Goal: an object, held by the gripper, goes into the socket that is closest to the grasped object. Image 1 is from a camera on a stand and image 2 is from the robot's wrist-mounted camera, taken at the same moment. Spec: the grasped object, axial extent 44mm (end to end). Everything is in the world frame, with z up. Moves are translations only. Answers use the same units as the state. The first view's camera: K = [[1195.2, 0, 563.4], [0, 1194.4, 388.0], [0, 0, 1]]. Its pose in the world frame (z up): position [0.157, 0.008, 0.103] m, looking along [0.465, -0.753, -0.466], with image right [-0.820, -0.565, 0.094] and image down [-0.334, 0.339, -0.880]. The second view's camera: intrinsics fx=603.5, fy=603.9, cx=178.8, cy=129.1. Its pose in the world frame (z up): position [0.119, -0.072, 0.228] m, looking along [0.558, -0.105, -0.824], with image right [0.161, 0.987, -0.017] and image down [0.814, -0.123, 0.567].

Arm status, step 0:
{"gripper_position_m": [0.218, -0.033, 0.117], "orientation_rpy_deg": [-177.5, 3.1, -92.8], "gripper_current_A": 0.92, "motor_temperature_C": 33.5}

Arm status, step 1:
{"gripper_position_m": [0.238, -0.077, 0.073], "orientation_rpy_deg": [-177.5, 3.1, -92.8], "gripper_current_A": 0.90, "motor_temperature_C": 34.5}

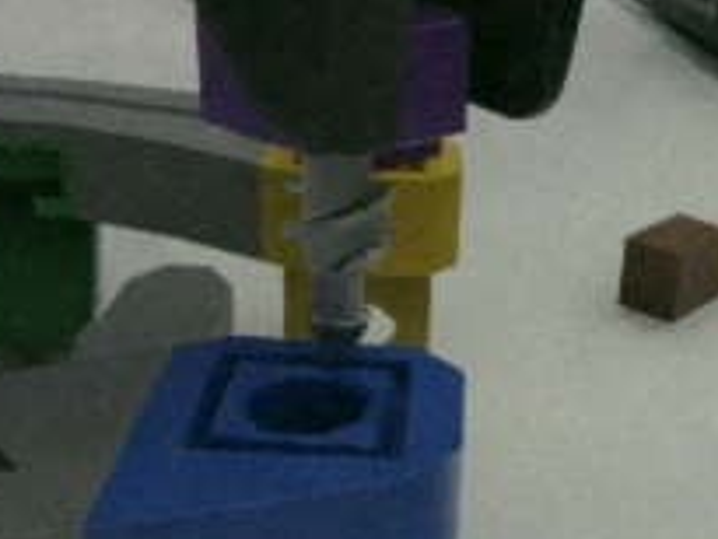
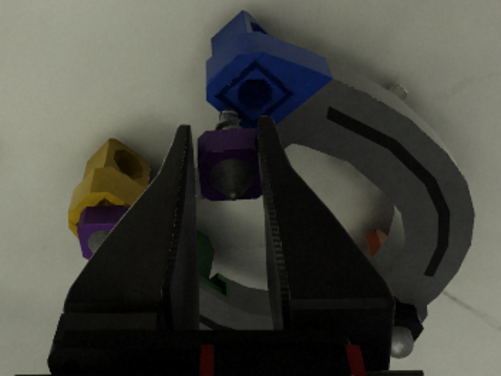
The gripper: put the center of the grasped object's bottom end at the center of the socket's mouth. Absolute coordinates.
[0.233, -0.067, 0.071]
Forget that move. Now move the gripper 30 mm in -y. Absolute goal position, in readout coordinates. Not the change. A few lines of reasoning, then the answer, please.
Now at [0.238, -0.077, 0.073]
Move by [0.000, -0.030, 0.000]
x: 0.238 + 0.000 = 0.238
y: -0.077 - 0.030 = -0.107
z: 0.073 + 0.000 = 0.073
Final answer: [0.238, -0.107, 0.073]
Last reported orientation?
[-177.5, 3.1, -92.8]
